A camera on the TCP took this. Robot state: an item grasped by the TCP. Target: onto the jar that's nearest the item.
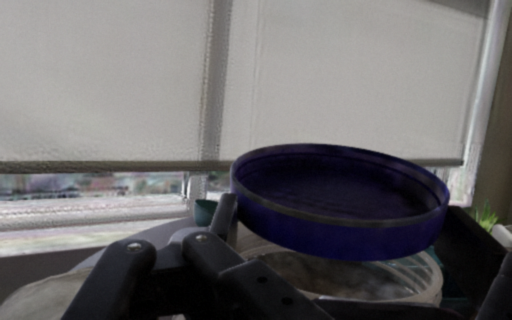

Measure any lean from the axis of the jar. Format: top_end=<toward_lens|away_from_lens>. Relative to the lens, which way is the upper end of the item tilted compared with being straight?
top_end=toward_lens
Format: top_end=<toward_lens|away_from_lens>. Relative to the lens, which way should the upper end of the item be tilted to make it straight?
top_end=away_from_lens
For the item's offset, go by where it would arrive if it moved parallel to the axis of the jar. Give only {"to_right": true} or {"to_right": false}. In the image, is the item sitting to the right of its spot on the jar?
{"to_right": false}
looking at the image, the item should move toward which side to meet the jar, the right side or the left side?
the right side
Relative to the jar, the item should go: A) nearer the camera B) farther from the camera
A
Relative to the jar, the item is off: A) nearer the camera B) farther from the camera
B
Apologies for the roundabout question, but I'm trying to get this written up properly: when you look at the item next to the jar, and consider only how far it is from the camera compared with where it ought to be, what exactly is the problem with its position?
It's too far from the camera
